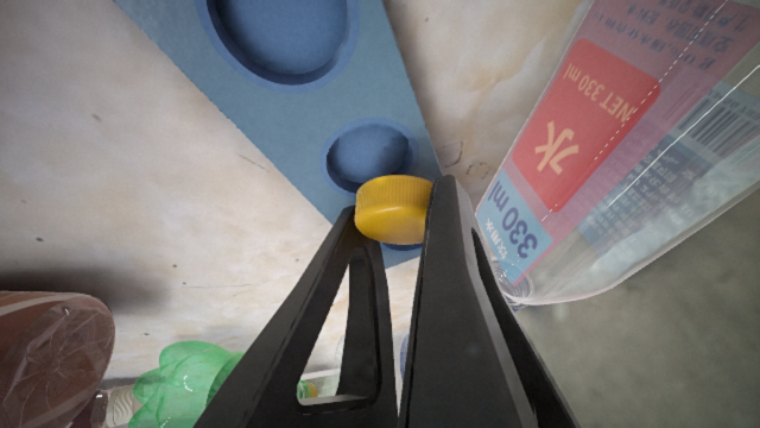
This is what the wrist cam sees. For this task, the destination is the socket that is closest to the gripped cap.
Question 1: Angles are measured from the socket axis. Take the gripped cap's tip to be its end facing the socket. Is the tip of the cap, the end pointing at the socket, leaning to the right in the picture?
Yes
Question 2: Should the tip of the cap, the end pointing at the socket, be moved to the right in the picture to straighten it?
No
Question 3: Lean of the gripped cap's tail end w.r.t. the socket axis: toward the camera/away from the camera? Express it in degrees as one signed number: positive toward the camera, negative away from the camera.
-12
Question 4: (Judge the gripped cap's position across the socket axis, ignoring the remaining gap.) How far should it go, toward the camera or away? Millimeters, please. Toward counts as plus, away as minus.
+5.6 mm
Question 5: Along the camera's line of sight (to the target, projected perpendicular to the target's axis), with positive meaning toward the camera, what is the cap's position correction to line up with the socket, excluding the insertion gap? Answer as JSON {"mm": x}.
{"mm": 5.6}
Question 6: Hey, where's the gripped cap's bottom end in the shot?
[400, 199]
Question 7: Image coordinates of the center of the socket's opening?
[370, 163]
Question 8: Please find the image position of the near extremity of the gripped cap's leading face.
[392, 174]
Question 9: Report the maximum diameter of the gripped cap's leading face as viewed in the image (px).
89
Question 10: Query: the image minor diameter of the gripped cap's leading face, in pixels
44
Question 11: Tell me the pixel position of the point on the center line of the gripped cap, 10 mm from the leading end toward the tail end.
[399, 226]
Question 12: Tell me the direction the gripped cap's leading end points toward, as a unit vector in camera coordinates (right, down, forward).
[0.08, -0.89, 0.44]
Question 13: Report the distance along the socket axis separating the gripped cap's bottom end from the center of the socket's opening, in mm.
15.8
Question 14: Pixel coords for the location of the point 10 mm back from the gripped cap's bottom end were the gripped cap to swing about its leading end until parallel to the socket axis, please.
[407, 222]
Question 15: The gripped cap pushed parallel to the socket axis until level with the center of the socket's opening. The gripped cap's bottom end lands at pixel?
[391, 169]
